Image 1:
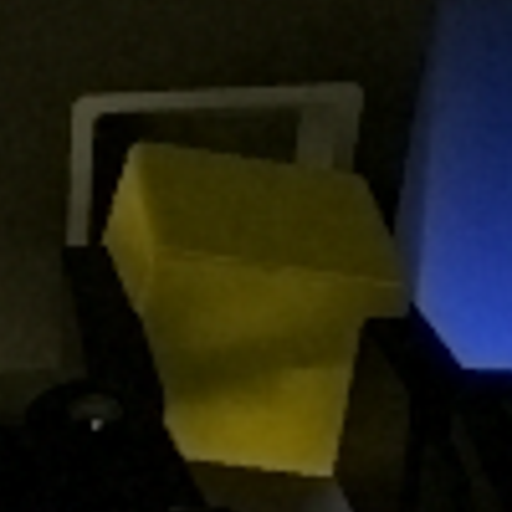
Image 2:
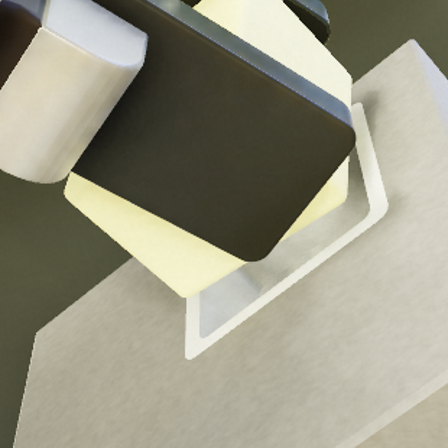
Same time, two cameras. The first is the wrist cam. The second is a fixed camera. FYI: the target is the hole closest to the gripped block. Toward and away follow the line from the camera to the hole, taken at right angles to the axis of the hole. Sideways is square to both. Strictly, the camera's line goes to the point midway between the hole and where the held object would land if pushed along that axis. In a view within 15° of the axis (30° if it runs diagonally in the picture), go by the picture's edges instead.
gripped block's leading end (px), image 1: (216, 248)
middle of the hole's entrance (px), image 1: (208, 206)
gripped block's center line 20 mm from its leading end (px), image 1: (247, 361)
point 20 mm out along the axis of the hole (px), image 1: (248, 314)
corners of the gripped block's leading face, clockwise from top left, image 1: (130, 134), (367, 171), (295, 352), (75, 321)
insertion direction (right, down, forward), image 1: [-0.06, -0.52, 0.85]
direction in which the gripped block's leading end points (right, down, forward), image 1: [-0.01, -0.51, 0.86]
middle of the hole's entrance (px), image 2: (278, 223)
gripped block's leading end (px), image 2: (272, 187)
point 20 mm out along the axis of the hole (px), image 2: (175, 120)
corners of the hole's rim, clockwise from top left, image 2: (200, 232), (349, 116), (371, 213), (199, 342)
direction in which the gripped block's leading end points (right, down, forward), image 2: [0.62, 0.59, 0.52]
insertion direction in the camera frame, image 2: [0.61, 0.63, 0.47]
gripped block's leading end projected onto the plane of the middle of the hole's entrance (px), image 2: (294, 210)
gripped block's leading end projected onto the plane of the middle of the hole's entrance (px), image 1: (208, 226)

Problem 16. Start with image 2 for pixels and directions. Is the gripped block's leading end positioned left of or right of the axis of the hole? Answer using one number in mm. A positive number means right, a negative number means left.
2.9

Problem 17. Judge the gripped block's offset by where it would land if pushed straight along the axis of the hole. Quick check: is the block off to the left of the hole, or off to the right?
It's off to the right.

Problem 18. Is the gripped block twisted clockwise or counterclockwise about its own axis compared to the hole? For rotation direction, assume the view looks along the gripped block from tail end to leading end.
clockwise

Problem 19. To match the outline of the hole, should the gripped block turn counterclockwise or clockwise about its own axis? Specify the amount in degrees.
counterclockwise, 11 deg

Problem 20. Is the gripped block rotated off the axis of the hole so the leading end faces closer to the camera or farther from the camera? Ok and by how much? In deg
farther, 3 deg

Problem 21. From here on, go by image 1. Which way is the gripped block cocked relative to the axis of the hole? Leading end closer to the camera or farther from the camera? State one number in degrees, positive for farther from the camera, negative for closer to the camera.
2

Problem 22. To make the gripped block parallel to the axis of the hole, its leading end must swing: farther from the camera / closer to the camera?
closer
